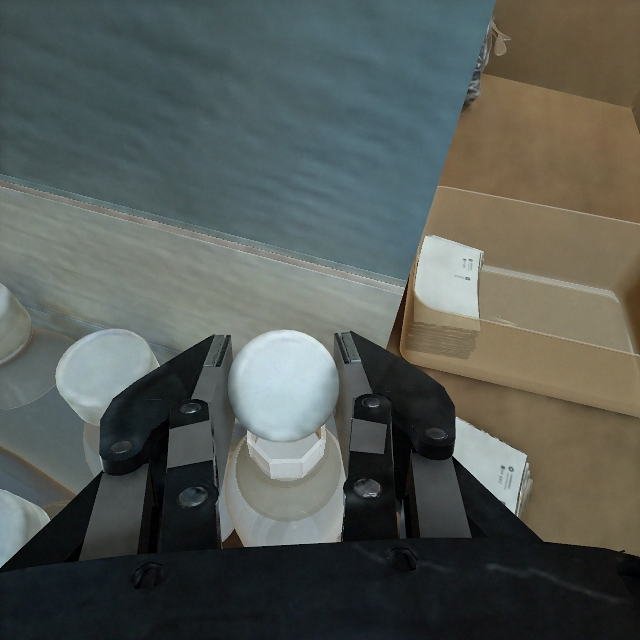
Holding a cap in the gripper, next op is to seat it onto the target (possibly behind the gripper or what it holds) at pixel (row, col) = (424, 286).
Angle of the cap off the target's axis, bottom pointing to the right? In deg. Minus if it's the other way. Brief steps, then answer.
Bottom at (284, 390)
10 mm back along its center line: (283, 386)
If it were straight, that would be at (283, 374)
The difference has a component of 0.0 px to the right
At about 3.4 px/mm, that's 0.0 / 3.4 = 0.0 mm
Its back end leans asin(0.0 / 10) = 0° that way
Answer: 0
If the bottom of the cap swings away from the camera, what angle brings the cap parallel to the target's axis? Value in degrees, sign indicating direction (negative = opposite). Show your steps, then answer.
If it were straight, the cap would be seen about 28° from end-on
It's seen about 7° from end-on
Its back end leans 28 - 7 = 21° nearer to the camera, so its bottom points further from the camera
Answer: -21
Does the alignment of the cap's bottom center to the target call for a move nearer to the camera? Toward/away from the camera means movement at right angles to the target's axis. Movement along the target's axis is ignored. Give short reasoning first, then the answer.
Bottom at (284, 390), target at (286, 424)
Gap along the axis ≈ 9.8 mm
Pushed straight on, it lands at (284, 404)
Its miss has a component of 20.4 px further from the camera
Scale that way ≈ 2.81 px/mm
Offset = 20.4 / 2.81 = 7.3 mm
Answer: yes
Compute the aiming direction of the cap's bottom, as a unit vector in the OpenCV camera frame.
[-0.08, 0.28, 0.96]
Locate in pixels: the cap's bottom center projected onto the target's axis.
(285, 411)
